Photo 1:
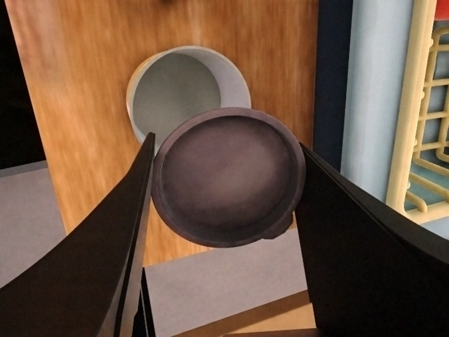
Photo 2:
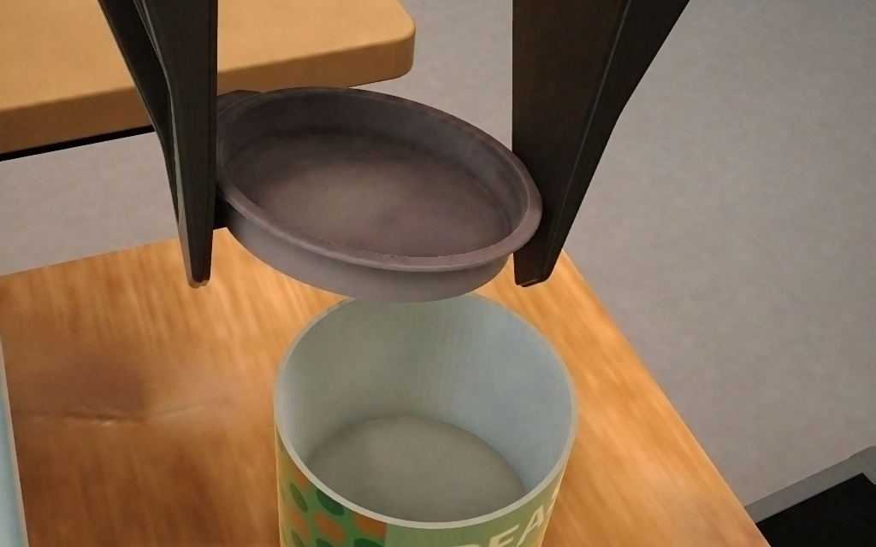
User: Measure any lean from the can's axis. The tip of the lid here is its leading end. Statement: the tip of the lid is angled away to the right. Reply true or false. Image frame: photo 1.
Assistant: true
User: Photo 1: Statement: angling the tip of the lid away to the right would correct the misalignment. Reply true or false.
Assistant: false
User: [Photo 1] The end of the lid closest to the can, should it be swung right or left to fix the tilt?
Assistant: It should be swung left.
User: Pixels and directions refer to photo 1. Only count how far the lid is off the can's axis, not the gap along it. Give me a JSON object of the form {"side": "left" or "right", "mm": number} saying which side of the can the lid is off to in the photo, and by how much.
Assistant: {"side": "right", "mm": 6.7}
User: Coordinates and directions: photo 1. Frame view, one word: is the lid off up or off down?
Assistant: down
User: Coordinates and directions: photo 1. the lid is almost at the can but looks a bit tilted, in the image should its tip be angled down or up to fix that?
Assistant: its tip should be angled down.
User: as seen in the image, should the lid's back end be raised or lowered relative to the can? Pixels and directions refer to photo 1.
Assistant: it should be raised.
